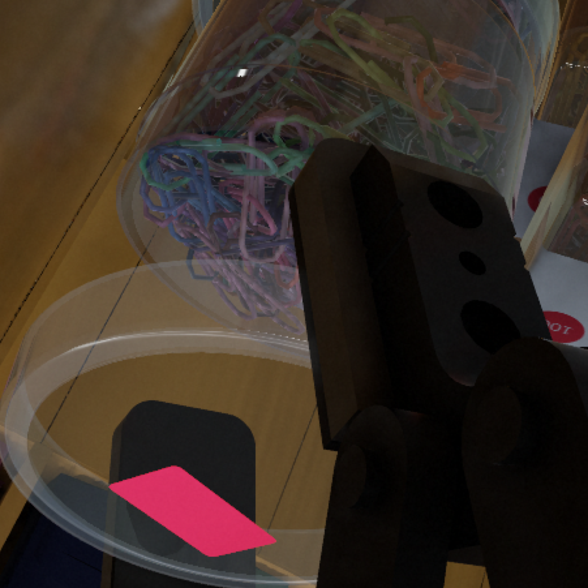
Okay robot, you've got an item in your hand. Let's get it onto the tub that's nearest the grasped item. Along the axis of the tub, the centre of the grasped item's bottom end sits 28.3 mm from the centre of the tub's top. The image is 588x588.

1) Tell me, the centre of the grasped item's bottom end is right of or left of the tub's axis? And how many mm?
Right, 1.7 mm
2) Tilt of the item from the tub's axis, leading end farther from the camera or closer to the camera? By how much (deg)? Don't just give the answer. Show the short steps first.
If it were straight, the item would be seen about 68° from end-on
It's seen about 57° from end-on
Its tail end leans 68 - 57 = 11° closer to the camera, so its leading end points farther from the camera
Final answer: Farther, 11°
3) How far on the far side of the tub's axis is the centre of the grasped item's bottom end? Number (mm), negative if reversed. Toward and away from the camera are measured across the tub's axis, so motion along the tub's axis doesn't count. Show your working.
Leading end at (249, 419), tub at (295, 265)
Gap along the axis ≈ 28.3 mm
Pushed straight on, it lands at (315, 246)
Its miss has a component of 24.8 px closer to the camera
Scale that way ≈ 3.68 px/mm
Offset = 24.8 / 3.68 = 6.7 mm
Final answer: -6.7
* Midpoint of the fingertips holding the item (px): (267, 319)
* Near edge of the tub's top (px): (334, 161)
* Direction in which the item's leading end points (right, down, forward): [0.11, -0.75, 0.65]
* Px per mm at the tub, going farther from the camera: 3.5
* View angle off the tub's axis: 58°
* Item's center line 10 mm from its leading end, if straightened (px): (222, 489)
